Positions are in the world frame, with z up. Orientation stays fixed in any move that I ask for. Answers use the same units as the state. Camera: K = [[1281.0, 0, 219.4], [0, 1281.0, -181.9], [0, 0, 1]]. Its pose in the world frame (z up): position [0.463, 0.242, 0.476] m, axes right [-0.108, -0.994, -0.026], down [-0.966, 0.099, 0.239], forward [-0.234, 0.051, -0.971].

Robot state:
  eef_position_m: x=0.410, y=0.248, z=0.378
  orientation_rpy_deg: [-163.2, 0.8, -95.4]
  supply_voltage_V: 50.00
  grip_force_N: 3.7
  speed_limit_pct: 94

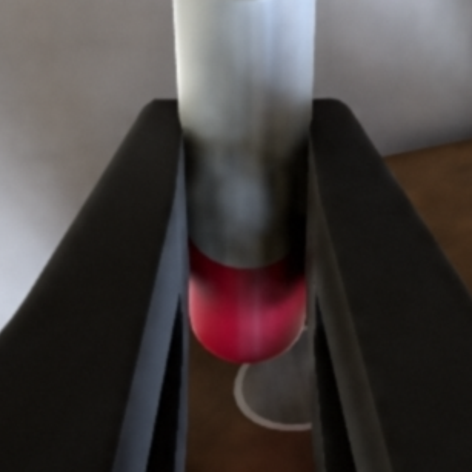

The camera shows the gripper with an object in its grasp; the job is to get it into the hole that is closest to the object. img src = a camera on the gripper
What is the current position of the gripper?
x=0.410, y=0.248, z=0.378
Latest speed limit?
94%
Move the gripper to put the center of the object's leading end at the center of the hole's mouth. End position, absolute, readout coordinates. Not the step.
x=0.404, y=0.243, z=0.378
